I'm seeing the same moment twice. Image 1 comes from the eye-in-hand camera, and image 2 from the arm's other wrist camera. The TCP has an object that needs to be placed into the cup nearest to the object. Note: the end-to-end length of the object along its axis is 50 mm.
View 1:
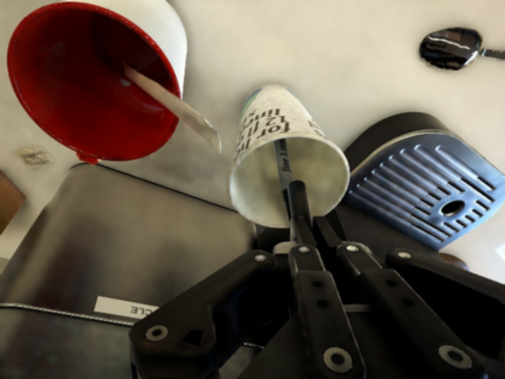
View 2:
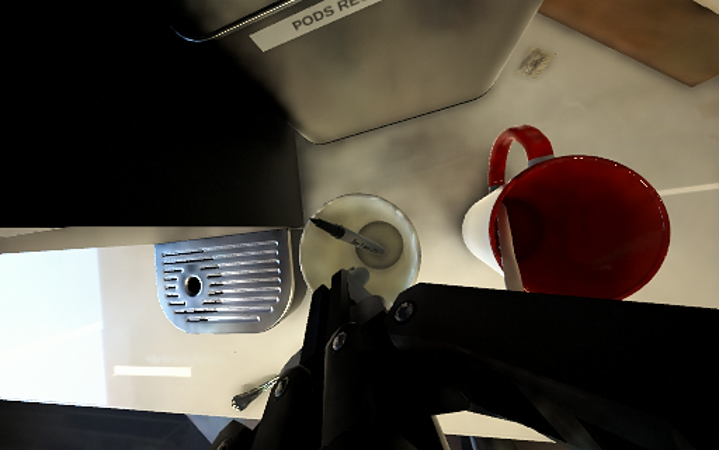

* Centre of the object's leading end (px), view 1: [296, 187]
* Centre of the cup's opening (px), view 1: [288, 187]
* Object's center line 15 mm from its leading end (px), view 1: [299, 203]
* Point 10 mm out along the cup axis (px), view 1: [290, 196]
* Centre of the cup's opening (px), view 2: [355, 255]
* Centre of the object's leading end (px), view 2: [360, 276]
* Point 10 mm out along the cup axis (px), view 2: [352, 256]
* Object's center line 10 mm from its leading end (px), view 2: [357, 279]
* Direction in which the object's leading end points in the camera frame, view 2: [0.20, 0.06, 0.98]
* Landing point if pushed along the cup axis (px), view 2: [365, 271]
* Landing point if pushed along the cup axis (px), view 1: [292, 173]
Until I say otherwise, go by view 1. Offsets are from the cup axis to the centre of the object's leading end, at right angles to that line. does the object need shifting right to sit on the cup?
no
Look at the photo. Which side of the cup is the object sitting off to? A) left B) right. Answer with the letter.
B
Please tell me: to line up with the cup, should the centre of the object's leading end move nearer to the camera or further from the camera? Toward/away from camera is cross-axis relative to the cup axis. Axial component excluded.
Further
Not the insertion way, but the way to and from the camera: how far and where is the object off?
12 mm too close to the camera
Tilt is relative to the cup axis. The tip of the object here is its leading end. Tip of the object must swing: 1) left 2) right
1
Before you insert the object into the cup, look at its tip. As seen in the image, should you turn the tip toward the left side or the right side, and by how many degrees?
The left side, 3 degrees
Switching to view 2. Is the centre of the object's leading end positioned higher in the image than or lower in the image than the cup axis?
Lower
